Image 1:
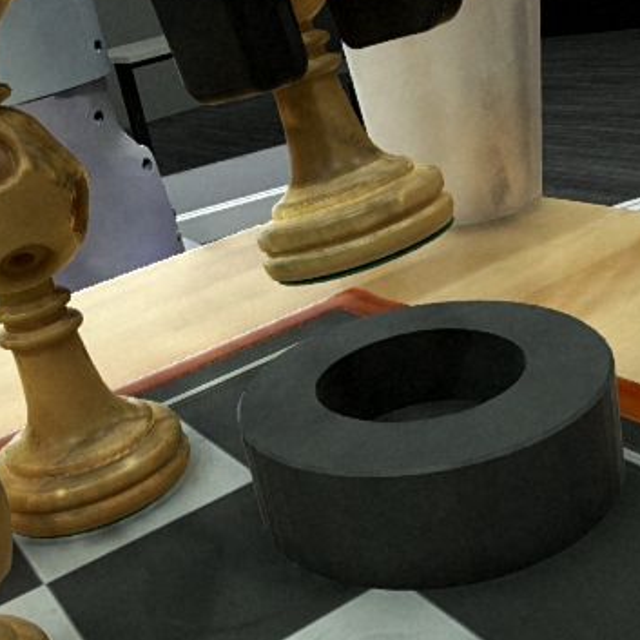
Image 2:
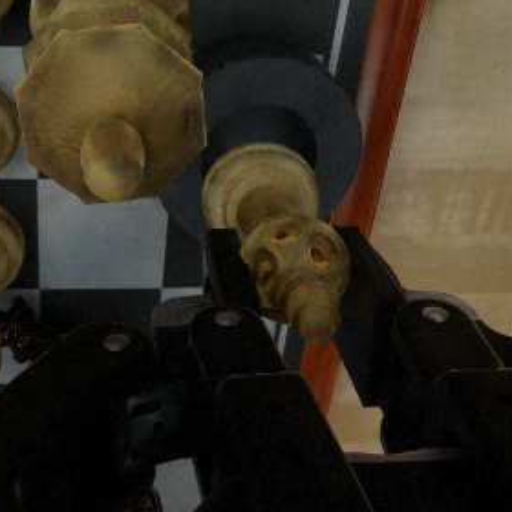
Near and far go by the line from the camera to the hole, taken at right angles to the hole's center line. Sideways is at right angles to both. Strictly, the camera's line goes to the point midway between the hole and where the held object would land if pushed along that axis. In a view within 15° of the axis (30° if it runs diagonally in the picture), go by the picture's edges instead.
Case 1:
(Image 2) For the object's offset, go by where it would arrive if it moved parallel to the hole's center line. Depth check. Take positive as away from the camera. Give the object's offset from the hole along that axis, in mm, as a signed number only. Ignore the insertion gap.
-4
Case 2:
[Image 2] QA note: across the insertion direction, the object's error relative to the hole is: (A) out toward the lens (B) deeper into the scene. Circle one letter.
A
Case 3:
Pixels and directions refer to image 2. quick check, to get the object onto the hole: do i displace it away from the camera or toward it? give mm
away from the camera, 4 mm
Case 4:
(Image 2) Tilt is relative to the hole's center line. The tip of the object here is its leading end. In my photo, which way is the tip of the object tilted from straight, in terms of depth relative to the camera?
Away from the camera
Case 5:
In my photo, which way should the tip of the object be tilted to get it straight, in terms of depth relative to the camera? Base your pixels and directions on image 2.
Toward the camera
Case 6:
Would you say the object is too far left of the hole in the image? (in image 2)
Yes
